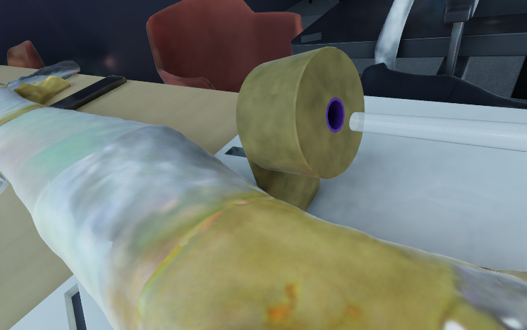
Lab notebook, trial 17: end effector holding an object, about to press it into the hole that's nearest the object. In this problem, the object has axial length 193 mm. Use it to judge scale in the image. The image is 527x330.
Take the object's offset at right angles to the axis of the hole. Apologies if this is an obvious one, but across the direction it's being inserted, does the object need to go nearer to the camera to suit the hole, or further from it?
nearer
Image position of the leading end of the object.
[354, 121]
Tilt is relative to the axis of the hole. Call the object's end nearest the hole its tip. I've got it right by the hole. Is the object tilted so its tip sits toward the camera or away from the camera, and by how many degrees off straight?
Tip away from the camera, 1.8°
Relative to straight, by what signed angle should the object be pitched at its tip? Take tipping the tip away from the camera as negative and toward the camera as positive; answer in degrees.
+1.8°
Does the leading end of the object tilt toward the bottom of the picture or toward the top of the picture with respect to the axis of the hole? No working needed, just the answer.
up
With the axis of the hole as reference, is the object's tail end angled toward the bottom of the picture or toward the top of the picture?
down
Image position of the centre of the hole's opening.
[335, 115]
